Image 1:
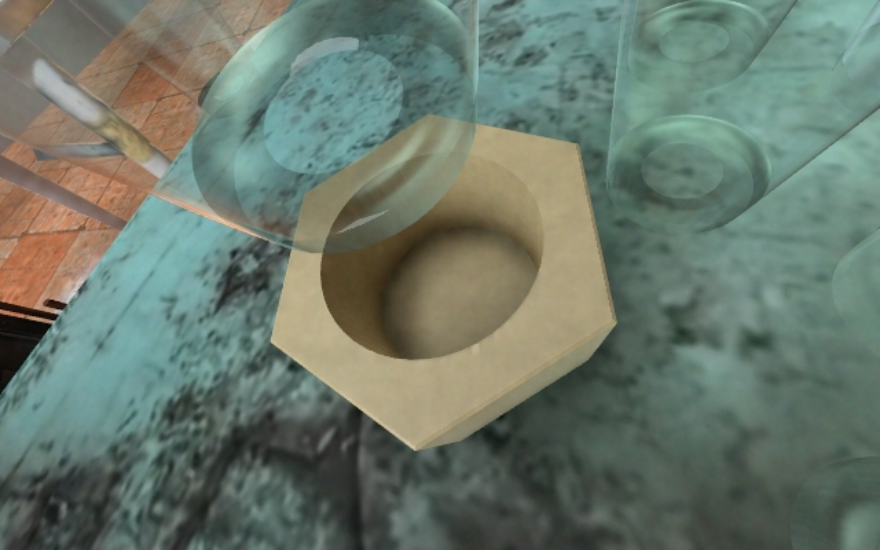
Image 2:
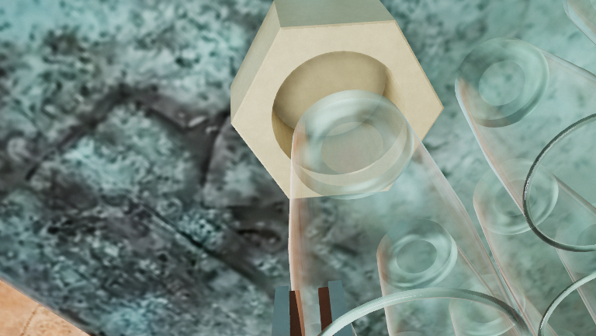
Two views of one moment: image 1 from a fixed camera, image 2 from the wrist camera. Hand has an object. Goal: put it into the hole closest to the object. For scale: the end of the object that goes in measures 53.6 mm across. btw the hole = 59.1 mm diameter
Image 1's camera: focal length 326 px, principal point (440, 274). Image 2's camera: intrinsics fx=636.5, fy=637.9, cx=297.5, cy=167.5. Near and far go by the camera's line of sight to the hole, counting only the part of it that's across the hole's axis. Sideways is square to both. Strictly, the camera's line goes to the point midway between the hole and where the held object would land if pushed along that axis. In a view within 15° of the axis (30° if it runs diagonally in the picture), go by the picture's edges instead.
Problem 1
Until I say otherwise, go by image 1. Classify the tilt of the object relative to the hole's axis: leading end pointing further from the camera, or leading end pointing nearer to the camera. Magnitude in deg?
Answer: Further, 7°
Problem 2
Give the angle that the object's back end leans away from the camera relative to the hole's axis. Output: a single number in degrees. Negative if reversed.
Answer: -7
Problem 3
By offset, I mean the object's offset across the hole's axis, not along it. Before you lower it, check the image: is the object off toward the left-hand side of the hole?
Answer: Yes
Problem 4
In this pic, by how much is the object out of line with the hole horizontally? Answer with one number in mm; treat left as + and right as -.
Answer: +1 mm
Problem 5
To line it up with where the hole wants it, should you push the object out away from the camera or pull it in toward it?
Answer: Pull in
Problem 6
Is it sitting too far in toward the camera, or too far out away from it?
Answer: Too far out away from it
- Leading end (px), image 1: (347, 133)
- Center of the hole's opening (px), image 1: (422, 242)
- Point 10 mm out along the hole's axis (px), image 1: (409, 220)
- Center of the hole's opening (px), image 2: (338, 116)
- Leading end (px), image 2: (349, 140)
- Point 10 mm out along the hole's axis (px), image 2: (342, 125)
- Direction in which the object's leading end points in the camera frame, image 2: [-0.10, -0.59, 0.80]
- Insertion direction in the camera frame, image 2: [-0.10, -0.49, 0.87]
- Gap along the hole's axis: 33 mm
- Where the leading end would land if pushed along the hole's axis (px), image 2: (336, 106)
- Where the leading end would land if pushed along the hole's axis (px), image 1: (412, 231)
